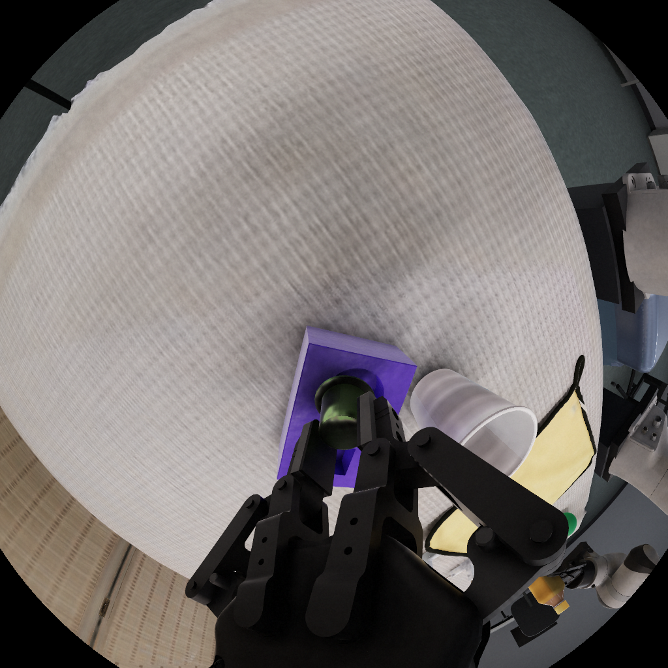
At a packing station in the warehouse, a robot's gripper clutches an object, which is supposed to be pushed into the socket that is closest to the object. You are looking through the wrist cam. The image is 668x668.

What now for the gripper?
Tilt the object's rear end 13° to the right, pivoting on its leading end. Shift the object 6 mm to the right and 4 mm away from the viewer. Then guide it straight in.

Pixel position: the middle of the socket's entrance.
[354, 396]

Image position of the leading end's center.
[345, 400]

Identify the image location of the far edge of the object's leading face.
[353, 423]

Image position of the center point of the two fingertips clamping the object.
[346, 428]

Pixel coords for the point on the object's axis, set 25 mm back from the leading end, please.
[343, 429]

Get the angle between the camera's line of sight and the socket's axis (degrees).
31°

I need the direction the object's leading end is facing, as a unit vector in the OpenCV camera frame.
[0.07, -0.36, 0.93]

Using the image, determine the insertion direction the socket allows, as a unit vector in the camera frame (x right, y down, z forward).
[-0.12, -0.27, 0.96]

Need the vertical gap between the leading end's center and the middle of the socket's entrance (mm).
8 mm

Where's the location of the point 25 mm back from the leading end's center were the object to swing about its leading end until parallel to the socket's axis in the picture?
[353, 425]

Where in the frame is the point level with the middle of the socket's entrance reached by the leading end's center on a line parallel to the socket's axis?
[342, 394]
